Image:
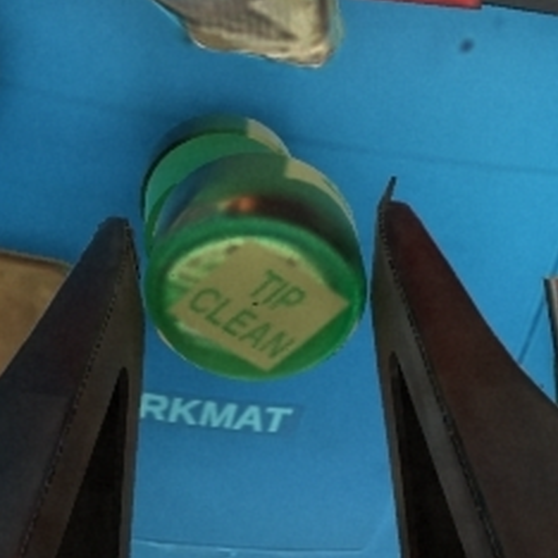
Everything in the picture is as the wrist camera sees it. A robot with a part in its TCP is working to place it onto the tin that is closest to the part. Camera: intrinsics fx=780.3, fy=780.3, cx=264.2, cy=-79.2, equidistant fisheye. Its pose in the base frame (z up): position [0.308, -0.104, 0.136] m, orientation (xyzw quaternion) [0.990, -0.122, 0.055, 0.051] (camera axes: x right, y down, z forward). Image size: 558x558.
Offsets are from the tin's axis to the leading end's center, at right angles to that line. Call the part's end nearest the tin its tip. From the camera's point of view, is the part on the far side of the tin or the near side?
The near side
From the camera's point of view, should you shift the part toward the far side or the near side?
The far side
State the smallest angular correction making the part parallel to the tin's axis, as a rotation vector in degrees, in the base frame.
[1, 7, 0]
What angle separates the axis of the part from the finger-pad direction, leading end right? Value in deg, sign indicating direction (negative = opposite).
0
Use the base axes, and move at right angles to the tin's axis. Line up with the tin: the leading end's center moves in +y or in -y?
-y
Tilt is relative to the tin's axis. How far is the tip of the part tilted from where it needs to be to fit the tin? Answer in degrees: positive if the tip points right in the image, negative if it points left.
+7°
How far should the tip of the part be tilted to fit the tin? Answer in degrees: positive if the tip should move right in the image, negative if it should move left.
-7°
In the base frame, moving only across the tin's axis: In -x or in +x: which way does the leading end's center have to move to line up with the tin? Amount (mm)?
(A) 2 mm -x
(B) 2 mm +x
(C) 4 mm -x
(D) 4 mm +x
C
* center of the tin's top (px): [228, 240]
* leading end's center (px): [256, 242]
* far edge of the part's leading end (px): [272, 321]
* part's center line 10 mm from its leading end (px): [255, 276]
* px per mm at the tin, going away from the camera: 5.5
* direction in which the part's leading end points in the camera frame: [0.00, -0.10, 1.00]
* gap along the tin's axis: 5 mm
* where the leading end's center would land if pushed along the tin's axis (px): [252, 227]
